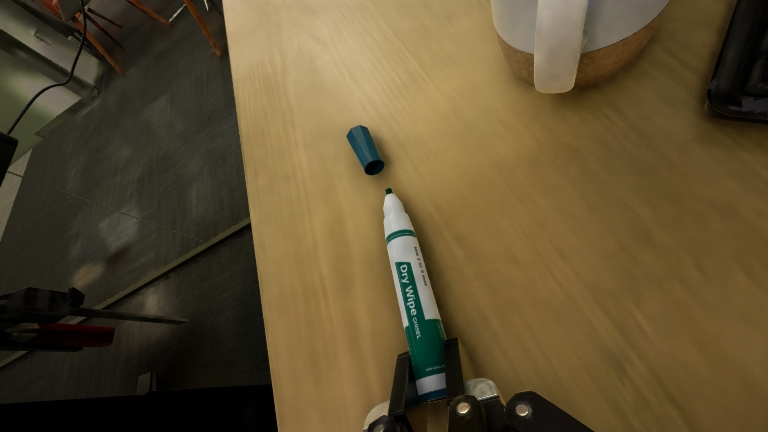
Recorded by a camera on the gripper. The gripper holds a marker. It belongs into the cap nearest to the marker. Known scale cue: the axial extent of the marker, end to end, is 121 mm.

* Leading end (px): (388, 188)
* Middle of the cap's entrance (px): (374, 167)
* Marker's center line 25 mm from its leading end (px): (396, 220)
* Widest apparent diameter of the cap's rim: 20 px
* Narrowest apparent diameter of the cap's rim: 13 px
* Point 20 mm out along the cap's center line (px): (385, 189)
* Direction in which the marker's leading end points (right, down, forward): [-0.19, -0.81, 0.55]
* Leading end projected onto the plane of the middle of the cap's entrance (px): (378, 168)

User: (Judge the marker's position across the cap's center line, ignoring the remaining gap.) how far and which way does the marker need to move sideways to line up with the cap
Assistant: 2.0 mm left

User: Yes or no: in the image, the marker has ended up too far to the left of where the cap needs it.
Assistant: No

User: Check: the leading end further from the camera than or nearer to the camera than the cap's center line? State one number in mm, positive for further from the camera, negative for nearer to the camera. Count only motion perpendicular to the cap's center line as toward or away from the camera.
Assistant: 2.9

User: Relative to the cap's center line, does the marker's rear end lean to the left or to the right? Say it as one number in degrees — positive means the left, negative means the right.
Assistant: 10.5

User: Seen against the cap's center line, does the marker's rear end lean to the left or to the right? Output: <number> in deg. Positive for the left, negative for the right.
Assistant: 10.5
